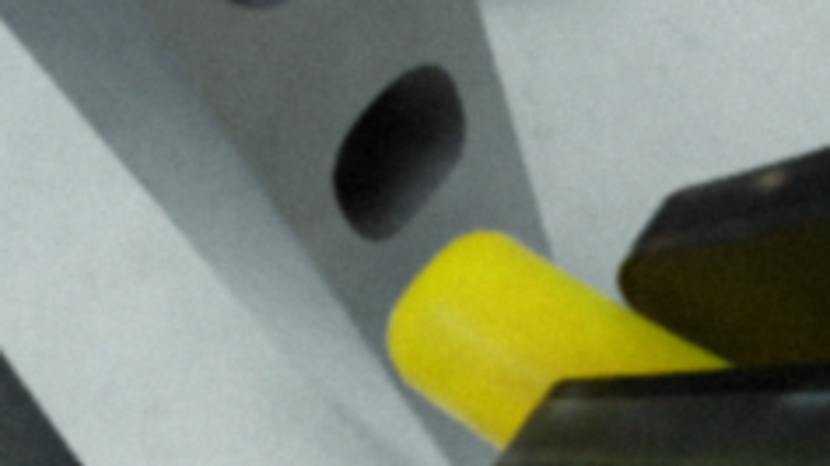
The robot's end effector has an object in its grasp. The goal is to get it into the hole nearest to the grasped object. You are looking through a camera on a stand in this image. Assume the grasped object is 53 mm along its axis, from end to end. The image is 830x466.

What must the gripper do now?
Tilt the object's tail end 2° up in the image and 10° toward the camera, pivoting on its leading end. Shift the object 8.2 mm up in the image and 4.7 mm away from the camera. Then guide it straight in.
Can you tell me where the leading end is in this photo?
[427, 291]
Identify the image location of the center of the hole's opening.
[403, 156]
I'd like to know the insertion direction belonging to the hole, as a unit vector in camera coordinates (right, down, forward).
[-0.75, -0.42, 0.51]
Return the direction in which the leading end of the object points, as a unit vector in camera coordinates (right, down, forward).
[-0.79, -0.49, 0.36]
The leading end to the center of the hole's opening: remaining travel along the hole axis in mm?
10.6 mm
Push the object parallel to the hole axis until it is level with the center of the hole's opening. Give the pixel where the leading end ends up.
[324, 230]
